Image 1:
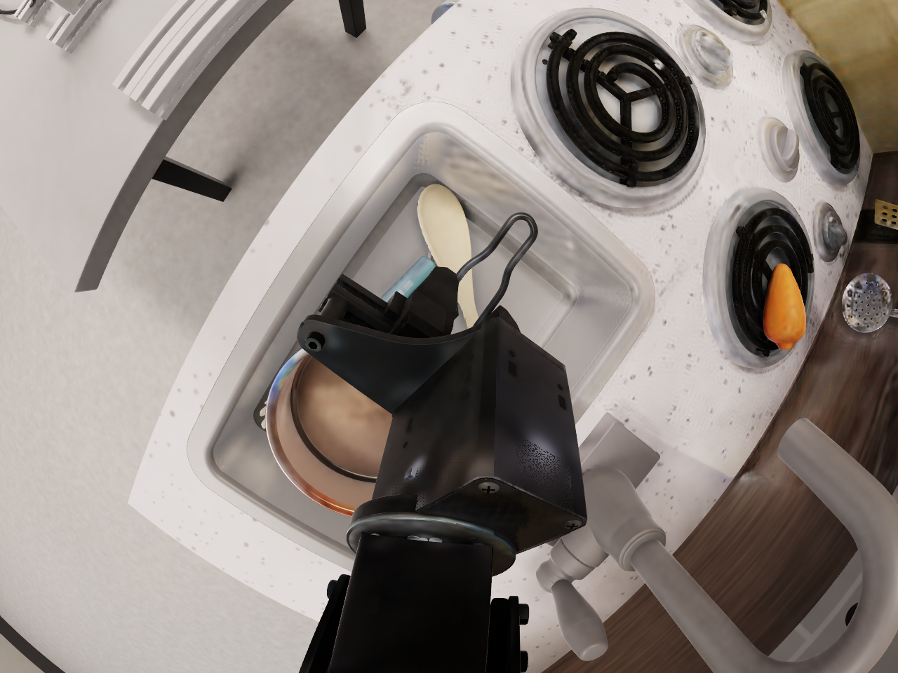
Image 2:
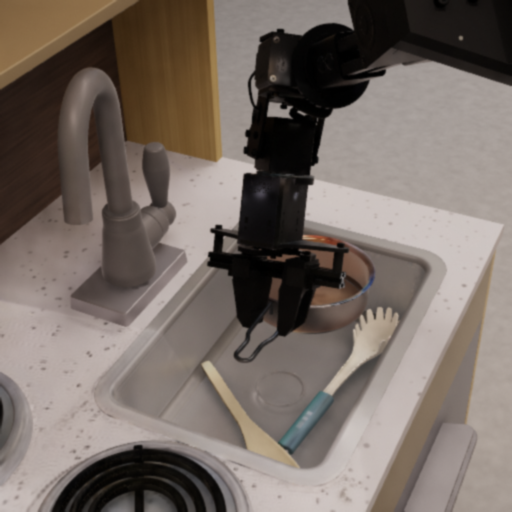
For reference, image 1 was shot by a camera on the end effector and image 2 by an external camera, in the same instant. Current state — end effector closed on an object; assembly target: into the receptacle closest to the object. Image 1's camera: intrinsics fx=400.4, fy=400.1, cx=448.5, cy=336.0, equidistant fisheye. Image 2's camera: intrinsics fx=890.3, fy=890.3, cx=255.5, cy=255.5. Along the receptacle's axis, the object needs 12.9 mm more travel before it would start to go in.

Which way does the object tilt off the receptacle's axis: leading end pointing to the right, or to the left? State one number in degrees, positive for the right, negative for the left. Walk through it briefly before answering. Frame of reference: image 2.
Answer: Leading end at (307, 301)
10 mm back along its center line: (308, 290)
If it were straight, that would be at (308, 290)
The difference has a component of 0.1 px to the right
At about 1.33 px/mm, that's 0.1 / 1.33 = 0.1 mm
Its back end leans asin(0.1 / 10) = 1° that way, so its leading end points to the left
=> -1

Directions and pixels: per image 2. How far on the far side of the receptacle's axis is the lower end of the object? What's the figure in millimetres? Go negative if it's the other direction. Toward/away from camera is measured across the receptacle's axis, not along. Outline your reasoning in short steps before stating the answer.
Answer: Image 2: leading end at (307, 301), receptacle at (282, 323)
Image 1: leading end at (376, 408), receptacle at (417, 387)
Let g be the gap along the axis, d the offset away from image 2's camera, and s the offset to the right in image 2
s ≈ 19.5 mm
In image 2 it looks 16.8 mm out along the axis: 0.75 g + 0.66 d - 0.01 s = 16.8
In image 1 it looks 7.9 mm out along the axis: 0.3 g + 0.9 d - 0.31 s = 7.9
Solving: g = 12.8 mm, d = 11.2 mm
=> +11.2

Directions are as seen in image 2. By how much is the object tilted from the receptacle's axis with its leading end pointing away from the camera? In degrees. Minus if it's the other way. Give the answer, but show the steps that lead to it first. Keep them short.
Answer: If it were straight, the object would be seen about 50° from end-on
It's seen about 55° from end-on
Its back end leans 55 - 50 = 5° further from the camera, so its leading end points nearer to the camera
=> -5

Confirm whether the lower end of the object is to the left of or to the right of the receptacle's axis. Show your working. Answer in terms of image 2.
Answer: Leading end at (307, 301), receptacle at (282, 323)
Gap along the axis ≈ 12.9 mm
Pushed straight in, it lands at (307, 313)
Its miss has a component of 25.6 px to the right
Scale that way ≈ 1.32 px/mm
Offset = 25.6 / 1.32 = 19.4 mm
=> Right

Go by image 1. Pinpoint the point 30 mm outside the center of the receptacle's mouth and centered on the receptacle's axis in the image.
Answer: (420, 406)

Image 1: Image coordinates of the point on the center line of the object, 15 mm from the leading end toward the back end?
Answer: (374, 421)

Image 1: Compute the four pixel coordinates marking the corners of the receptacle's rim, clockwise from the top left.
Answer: (430, 112), (648, 295), (413, 586), (199, 464)

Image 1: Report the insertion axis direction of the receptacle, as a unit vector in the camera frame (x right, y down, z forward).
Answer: [-0.12, -0.18, 0.98]

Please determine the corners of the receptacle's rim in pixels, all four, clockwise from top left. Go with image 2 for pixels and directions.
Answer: (257, 215), (434, 261), (317, 476), (102, 396)

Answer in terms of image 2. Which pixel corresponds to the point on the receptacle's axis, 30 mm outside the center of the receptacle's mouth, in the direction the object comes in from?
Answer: (281, 292)

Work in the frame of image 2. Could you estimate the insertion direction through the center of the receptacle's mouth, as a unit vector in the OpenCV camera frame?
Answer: [0.03, 0.80, 0.60]

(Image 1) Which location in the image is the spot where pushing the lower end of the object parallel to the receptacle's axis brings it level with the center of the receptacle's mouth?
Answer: (377, 400)

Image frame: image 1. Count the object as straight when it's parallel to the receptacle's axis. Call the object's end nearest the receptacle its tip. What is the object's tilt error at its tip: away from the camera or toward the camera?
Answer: The tip is off by 5° toward the camera.
